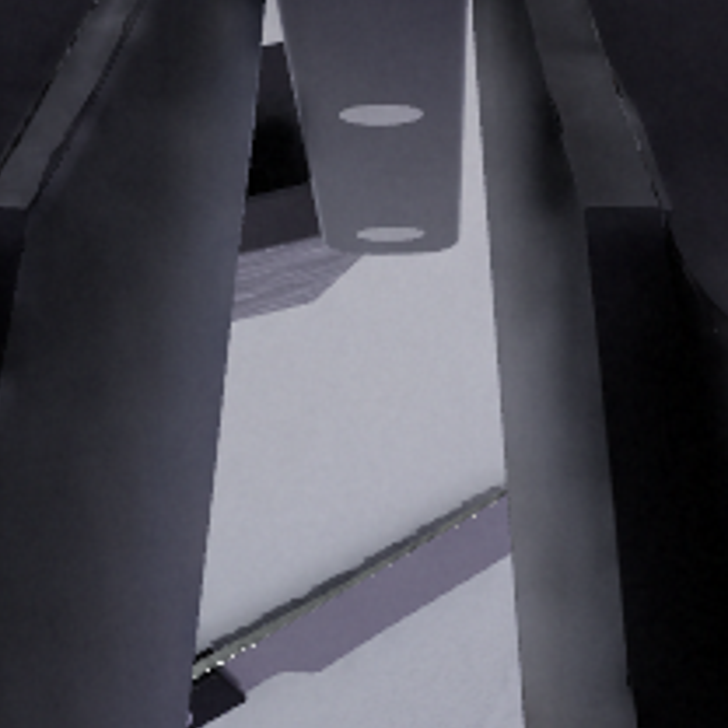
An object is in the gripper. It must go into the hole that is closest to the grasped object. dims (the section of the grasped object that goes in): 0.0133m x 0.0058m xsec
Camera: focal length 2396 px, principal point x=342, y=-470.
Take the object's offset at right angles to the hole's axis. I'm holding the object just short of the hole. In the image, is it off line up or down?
down
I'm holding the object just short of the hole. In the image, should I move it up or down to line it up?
up
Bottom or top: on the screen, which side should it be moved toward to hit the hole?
top
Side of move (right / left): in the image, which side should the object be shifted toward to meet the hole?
Left
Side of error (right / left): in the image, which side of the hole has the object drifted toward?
Right
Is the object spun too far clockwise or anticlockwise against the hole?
clockwise
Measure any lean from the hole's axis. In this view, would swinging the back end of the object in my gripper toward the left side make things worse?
Yes
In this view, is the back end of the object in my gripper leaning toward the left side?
Yes
